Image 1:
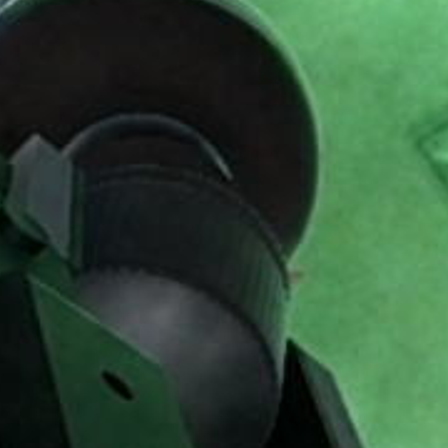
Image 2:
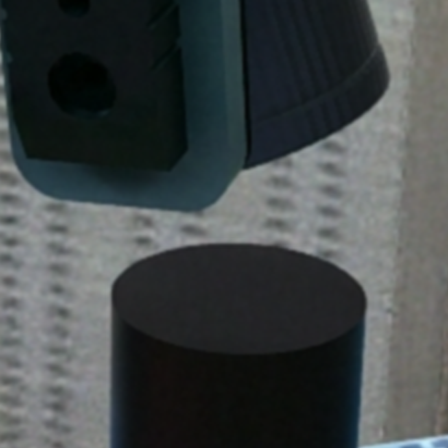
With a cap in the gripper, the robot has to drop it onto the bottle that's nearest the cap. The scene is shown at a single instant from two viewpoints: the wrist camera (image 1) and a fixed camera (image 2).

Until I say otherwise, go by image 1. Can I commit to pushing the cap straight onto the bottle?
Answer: Not yet. Swing the cap's tail end 10° to the right and 16° toward the top of the picture, pivoting on its leading end. Shift the cap 1 mm toward the top of the picture. Then guide it straight on.
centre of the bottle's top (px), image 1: [146, 240]
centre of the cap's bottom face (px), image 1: [153, 284]
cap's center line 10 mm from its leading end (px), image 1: [143, 330]
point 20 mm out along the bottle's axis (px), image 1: [155, 279]
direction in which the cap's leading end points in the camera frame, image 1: [0.10, -0.53, 0.84]
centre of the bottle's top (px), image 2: [239, 294]
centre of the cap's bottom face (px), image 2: [241, 125]
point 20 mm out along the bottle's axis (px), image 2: [248, 123]
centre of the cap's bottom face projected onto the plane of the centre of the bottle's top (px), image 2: [232, 293]
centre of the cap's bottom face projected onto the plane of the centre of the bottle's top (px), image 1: [144, 245]
